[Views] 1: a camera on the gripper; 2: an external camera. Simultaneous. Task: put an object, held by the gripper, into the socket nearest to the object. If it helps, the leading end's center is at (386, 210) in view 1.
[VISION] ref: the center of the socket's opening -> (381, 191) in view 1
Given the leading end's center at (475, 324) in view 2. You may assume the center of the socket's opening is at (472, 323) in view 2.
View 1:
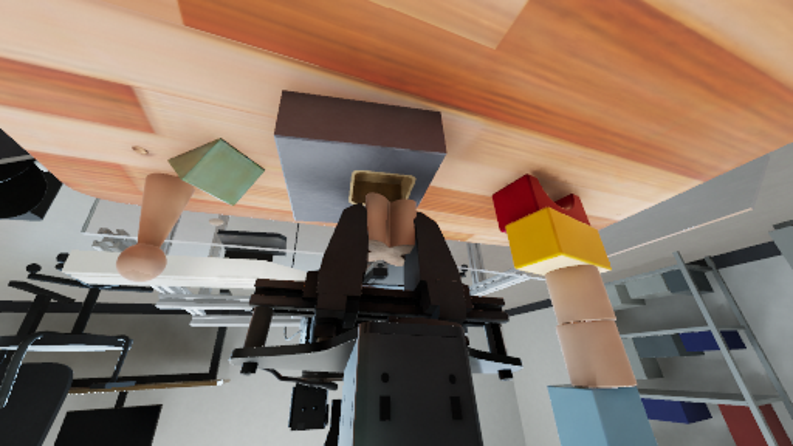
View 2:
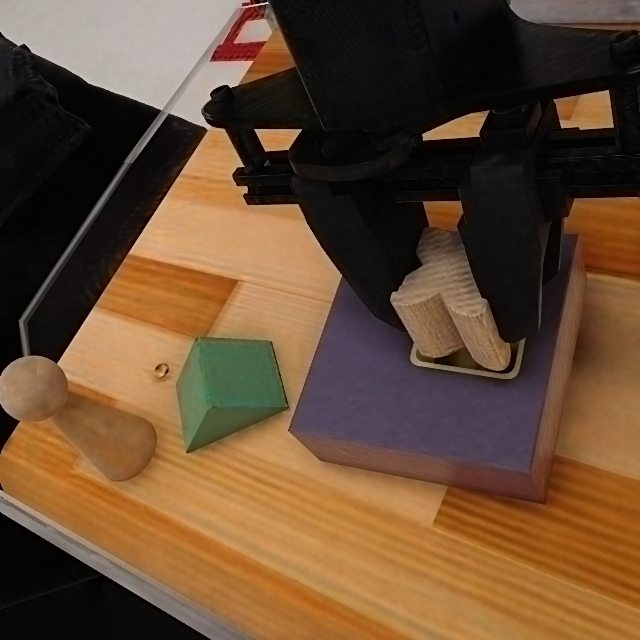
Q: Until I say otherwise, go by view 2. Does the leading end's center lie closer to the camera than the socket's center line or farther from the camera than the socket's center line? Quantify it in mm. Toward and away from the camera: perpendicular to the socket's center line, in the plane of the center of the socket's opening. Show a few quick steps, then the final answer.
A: View 2: leading end at (475, 324), socket at (472, 323)
View 1: leading end at (386, 210), socket at (381, 191)
Let g be the gap along the axis, d the offset away from view 2's camera, and s the offset to the right in view 2
s ≈ 0.5 mm
In view 2 it looks -0.5 mm out along the axis: 0.55 g + 0.84 d = -0.5
In view 1 it looks 9.8 mm out along the axis: 0.84 g - 0.5 d - 0.21 s = 9.8
Solving: g = 8.2 mm, d = -6.0 mm
So: 6.0 mm closer
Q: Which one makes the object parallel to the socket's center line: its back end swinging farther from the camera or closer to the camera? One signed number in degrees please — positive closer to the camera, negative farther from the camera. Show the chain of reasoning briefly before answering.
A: If it were straight, the object would be seen about 33° from end-on
It's seen about 38° from end-on
Its back end leans 38 - 33 = 5° farther from the camera, so its leading end points closer to the camera
So: +5
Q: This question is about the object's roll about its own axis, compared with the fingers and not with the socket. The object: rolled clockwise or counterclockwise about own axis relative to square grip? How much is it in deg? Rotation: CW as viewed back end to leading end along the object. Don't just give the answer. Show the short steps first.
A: Across its leading end, its midline runs from (432, 318) to (520, 330)
Square in the fingers, that would run from (431, 320) to (521, 328)
So it's rolled about 3° clockwise
So: 3° clockwise
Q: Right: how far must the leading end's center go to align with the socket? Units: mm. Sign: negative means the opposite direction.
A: -0.5
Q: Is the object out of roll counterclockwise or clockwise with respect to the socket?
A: Clockwise
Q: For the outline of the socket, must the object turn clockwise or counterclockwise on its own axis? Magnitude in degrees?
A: 5° counterclockwise
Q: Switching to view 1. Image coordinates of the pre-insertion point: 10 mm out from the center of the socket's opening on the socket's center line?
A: (381, 208)
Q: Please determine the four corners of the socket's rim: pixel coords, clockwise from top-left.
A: (355, 171), (415, 176), (401, 206), (351, 203)
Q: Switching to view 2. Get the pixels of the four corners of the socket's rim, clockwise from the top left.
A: (437, 277), (533, 282), (512, 374), (412, 363)
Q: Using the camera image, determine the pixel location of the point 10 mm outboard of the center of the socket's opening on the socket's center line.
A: (464, 304)
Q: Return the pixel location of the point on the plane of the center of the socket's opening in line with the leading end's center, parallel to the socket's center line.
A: (481, 339)
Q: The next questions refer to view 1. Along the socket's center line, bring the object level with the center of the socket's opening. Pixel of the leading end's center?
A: (386, 196)
